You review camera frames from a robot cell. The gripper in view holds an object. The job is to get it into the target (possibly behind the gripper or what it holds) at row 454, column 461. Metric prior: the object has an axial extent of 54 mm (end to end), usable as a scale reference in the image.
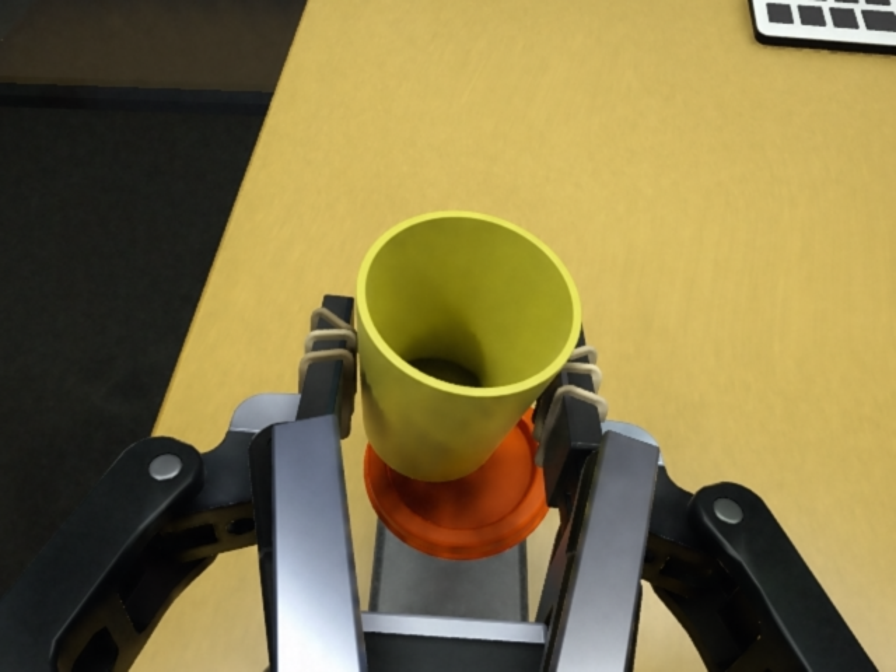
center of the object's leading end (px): (432, 417)
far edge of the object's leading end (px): (432, 358)
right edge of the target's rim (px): (537, 453)
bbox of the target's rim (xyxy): [386, 391, 536, 527]
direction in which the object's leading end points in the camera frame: [-0.16, 0.55, 0.82]
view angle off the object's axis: 28 degrees
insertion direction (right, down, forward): [0.00, 0.59, 0.81]
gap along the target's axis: 7 mm
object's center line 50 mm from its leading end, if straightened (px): (426, 295)
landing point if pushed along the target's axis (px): (432, 429)

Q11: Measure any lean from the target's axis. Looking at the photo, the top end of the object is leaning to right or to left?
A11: right

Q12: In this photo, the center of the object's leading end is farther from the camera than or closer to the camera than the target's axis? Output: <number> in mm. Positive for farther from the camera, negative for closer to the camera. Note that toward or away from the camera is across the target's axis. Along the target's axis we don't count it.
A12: 8

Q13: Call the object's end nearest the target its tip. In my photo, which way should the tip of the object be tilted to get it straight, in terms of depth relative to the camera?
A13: Toward the camera
